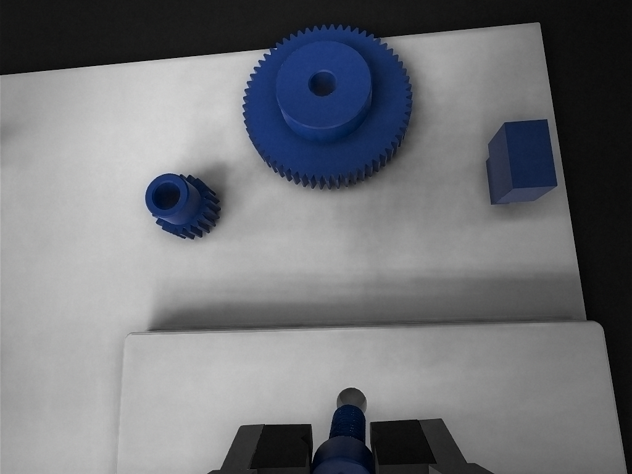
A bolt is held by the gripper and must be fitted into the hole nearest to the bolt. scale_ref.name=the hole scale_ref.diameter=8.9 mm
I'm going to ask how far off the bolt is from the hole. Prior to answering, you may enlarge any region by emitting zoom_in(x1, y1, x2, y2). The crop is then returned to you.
zoom_in(250, 324, 400, 474)
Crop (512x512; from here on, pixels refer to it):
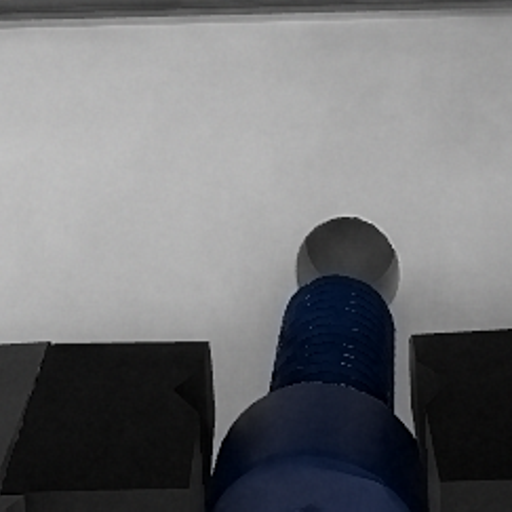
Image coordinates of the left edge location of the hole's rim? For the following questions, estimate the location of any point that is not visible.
(296, 269)
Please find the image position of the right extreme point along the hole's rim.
(399, 272)
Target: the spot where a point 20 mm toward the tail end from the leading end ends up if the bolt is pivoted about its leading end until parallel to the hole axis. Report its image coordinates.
(328, 415)
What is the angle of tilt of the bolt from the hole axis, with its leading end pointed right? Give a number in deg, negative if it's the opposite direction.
1
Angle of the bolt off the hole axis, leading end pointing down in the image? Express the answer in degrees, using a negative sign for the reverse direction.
-12
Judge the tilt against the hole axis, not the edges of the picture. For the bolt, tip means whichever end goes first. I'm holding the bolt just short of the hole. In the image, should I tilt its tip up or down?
Down
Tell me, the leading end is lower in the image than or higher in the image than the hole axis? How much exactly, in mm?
Higher, 1 mm
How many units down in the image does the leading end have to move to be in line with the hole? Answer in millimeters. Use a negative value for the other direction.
1
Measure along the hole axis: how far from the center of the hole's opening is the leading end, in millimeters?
Unclear from nearly end-on: roughly 18 to 32 mm. A side view would help.
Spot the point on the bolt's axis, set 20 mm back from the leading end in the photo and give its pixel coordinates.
(323, 487)
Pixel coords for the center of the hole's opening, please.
(347, 270)
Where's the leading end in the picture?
(338, 327)
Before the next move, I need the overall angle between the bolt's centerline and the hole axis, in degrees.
12°
